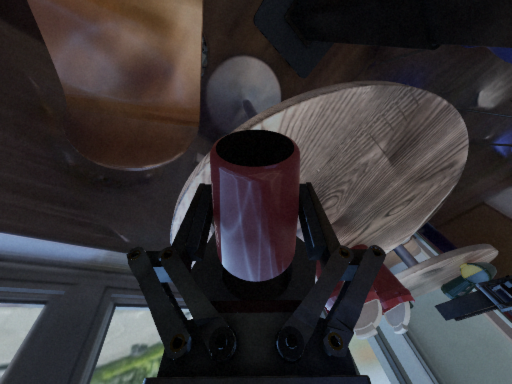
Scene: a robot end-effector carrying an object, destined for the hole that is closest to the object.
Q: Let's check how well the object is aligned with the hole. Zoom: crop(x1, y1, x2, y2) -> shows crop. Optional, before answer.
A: crop(100, 60, 370, 330)
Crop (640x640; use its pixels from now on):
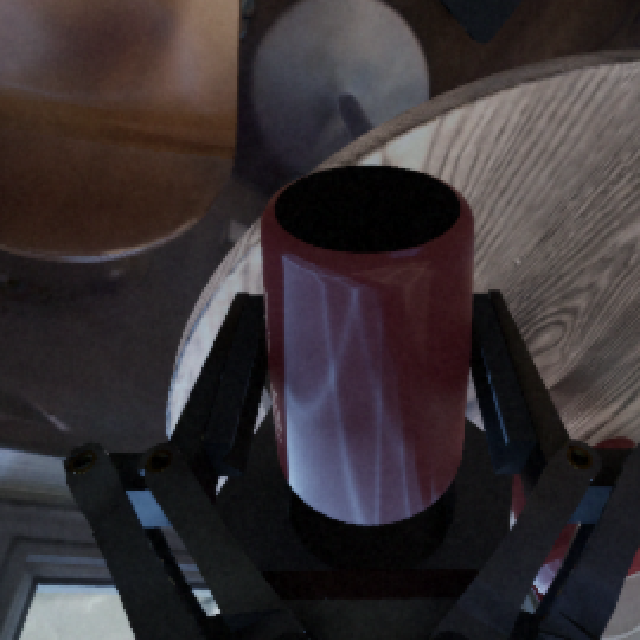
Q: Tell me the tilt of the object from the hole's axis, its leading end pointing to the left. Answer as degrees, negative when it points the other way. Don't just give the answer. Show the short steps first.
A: Leading end at x=369, y=430
50 mm back along its center line: x=368, y=355
If it were straight, that would be at x=376, y=354
The difference has a component of 7.5 px to the left
At about 2.64 px/mm, that's 7.5 / 2.64 = 2.8 mm
Its tail end leans asin(2.8 / 50) = 3° that way, so its leading end points to the right
So: -3
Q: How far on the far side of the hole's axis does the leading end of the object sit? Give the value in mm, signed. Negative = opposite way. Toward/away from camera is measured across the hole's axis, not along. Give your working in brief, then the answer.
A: Leading end at x=369, y=430, hole at x=371, y=482
Gap along the axis ≈ 38.1 mm
Pushed straight in, it lands at x=366, y=473
Its miss has a component of 8.4 px further from the camera
Scale that way ≈ 1.85 px/mm
Offset = 8.4 / 1.85 = 4.5 mm
So: +4.5
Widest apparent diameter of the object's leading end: 185 px
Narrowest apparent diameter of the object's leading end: 162 px
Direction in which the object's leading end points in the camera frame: [0.01, 0.75, 0.66]
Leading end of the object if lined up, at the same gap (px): x=375, y=439
